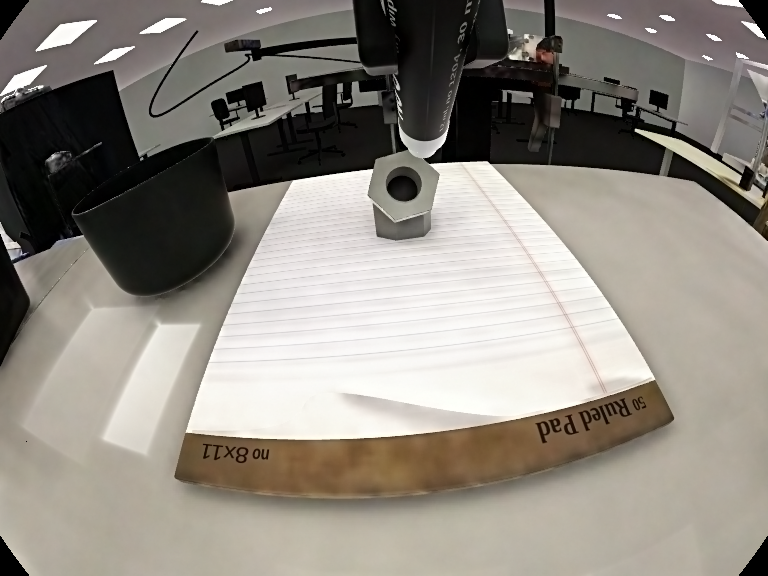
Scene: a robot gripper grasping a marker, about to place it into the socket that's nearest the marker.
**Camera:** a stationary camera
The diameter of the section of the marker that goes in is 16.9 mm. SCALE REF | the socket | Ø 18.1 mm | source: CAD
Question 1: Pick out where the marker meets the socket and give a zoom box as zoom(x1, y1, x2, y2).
zoom(310, 70, 500, 260)
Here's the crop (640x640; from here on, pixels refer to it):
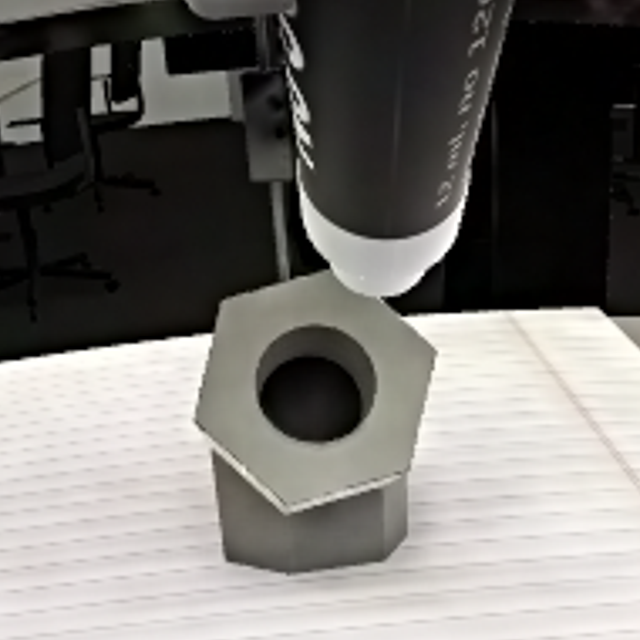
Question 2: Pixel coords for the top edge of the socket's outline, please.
[315, 324]
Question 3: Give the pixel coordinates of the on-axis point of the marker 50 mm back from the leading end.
[392, 19]
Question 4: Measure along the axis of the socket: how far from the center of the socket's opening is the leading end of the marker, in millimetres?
Can't tell exactly when looking along the axis: roughly 25 to 42 mm. A side view would settle it.
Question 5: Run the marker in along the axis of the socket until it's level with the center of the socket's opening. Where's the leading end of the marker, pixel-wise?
[357, 311]
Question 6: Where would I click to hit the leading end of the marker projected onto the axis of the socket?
[326, 341]
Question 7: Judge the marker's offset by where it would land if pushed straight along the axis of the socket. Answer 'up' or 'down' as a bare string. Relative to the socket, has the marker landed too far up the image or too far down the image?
up
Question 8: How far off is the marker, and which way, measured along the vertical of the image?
11.3 mm toward the top
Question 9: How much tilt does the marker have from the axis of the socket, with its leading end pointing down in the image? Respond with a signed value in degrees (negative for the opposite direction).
6
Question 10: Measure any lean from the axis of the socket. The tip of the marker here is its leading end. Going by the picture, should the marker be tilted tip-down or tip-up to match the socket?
tip-up
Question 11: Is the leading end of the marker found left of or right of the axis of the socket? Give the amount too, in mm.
right, 6.3 mm
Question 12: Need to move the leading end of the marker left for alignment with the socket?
yes
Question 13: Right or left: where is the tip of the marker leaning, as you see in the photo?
right
